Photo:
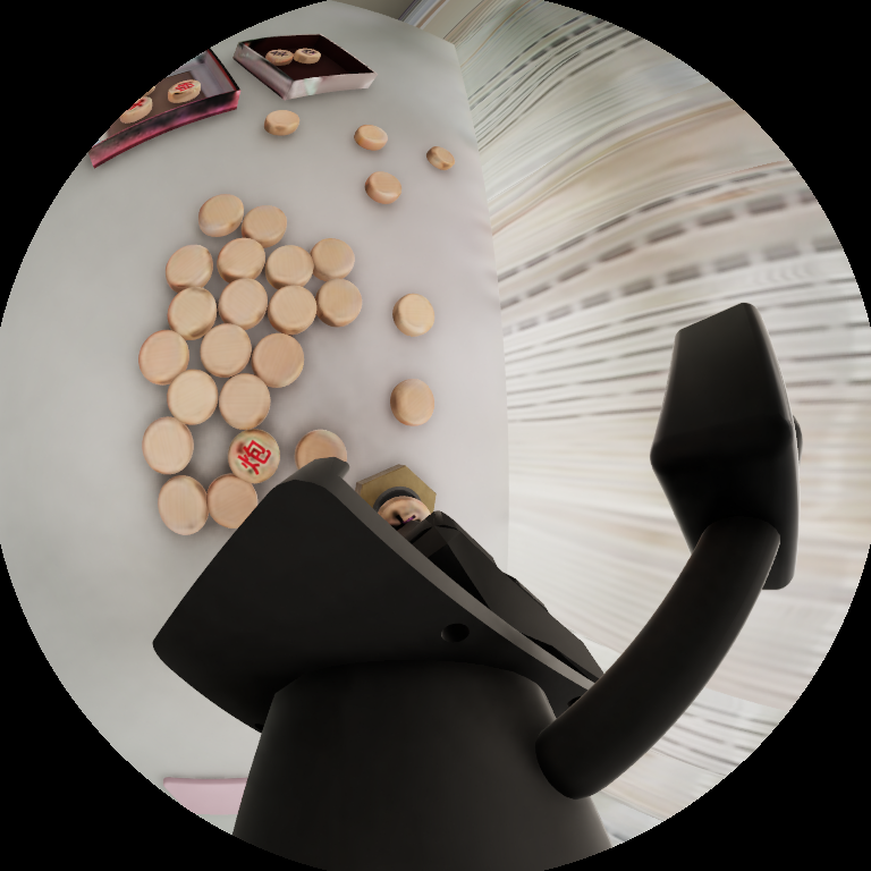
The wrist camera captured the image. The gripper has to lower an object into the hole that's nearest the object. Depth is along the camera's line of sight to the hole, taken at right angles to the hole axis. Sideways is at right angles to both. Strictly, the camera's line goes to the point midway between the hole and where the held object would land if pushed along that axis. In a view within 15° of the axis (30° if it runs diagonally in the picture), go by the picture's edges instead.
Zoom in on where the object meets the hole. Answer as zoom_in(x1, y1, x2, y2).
zoom_in(310, 450, 430, 570)
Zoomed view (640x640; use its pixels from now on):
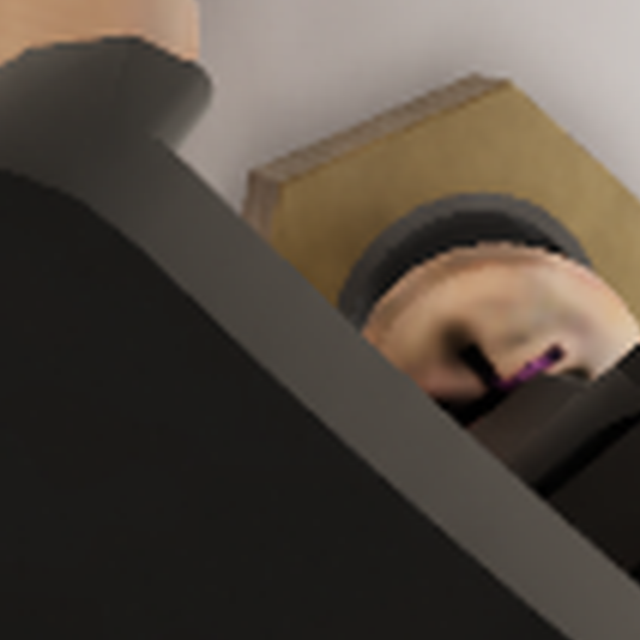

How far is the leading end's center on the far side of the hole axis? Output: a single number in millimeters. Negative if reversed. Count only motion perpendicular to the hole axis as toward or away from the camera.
-6.8

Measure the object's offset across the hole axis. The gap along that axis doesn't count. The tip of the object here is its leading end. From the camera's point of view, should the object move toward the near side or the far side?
Toward the far side.

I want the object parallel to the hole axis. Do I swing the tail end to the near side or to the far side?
far side

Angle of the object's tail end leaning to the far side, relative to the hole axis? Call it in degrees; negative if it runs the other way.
-16

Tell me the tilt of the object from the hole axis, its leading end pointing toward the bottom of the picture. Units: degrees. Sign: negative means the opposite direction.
-7

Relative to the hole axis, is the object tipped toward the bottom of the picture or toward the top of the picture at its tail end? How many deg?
7° down

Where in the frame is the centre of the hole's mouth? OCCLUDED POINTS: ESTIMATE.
(472, 339)

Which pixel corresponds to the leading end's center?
(491, 375)

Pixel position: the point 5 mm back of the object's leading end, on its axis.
(502, 388)

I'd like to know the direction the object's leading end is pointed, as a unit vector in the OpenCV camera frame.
[-0.29, 0.03, 0.96]

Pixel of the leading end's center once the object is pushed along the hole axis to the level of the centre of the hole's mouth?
(412, 337)
